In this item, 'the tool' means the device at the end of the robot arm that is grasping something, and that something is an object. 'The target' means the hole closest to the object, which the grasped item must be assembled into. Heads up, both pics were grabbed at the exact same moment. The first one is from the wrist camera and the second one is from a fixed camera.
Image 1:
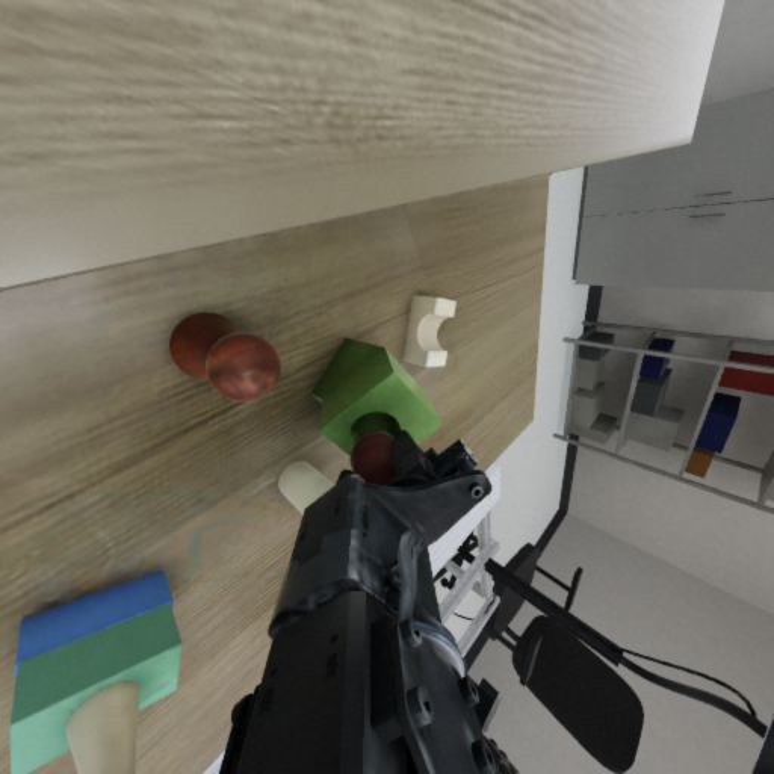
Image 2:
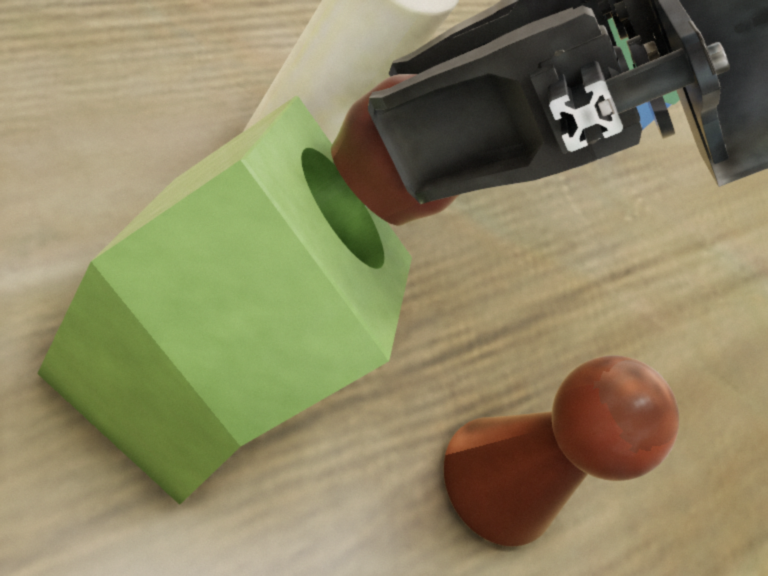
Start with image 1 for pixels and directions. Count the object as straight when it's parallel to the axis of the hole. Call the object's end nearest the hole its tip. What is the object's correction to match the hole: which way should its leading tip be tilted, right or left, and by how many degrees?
Right, 7 degrees

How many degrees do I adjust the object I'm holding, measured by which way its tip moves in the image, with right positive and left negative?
7°

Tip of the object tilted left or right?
Left

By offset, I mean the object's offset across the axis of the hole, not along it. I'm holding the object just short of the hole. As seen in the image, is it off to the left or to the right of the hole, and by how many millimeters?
To the left, 2.7 mm

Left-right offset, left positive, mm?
2.7 mm

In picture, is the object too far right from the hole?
No

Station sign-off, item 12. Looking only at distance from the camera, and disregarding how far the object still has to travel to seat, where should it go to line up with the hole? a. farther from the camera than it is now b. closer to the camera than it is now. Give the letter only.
b

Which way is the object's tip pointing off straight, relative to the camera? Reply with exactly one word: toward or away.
toward

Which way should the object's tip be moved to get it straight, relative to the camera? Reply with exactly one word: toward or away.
away

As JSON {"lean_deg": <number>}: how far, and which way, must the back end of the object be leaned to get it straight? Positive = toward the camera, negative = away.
{"lean_deg": 6}
